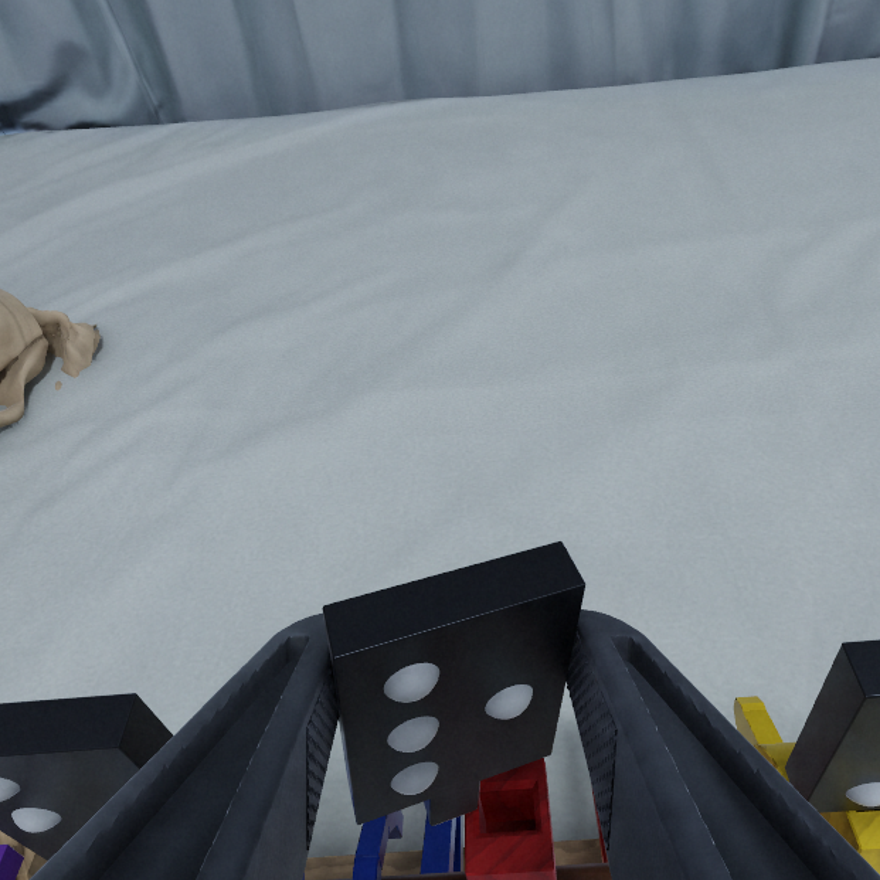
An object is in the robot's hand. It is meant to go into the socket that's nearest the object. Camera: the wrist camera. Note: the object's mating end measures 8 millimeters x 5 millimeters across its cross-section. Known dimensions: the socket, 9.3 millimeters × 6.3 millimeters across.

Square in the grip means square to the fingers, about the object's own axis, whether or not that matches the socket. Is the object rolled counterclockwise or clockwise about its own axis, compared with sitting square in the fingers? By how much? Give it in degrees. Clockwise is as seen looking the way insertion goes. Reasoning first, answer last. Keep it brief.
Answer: Across its lower end, its midline runs from [428, 816] to [470, 801]
Square in the fingers, that would run from [428, 808] to [471, 809]
So it's rolled about 19° counterclockwise
=> 19° counterclockwise
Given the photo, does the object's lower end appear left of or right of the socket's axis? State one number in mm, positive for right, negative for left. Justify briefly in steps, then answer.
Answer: Lower end at [449, 809], socket at [506, 808]
Gap along the axis ≈ 4.2 mm
Pushed straight in, it lands at [452, 819]
Its miss has a component of 54.7 px left
Scale that way ≈ 6.14 px/mm
Offset = 54.7 / 6.14 = 8.9 mm
=> -8.9
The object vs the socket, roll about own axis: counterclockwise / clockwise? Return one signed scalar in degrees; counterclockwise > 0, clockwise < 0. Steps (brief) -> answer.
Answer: Across its lower end, its midline runs from [428, 816] to [470, 801]
Matched to the socket, that would run from [428, 809] to [471, 809]
So it's rolled about 18° counterclockwise
=> 18
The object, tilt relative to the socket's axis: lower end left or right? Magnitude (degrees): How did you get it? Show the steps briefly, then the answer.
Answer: Lower end at [449, 809]
50 mm back along its center line: [455, 629]
If it were straight, that would be at [396, 637]
The difference has a component of 59.3 px right
At about 8.4 px/mm, that's 59.3 / 8.4 = 7.1 mm
Its tail end leans asin(7.1 / 50) = 8° that way, so its lower end points left
=> 8° left
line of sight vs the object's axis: 21°
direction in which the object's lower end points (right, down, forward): [-0.03, 0.81, 0.58]
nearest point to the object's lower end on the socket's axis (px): [504, 797]
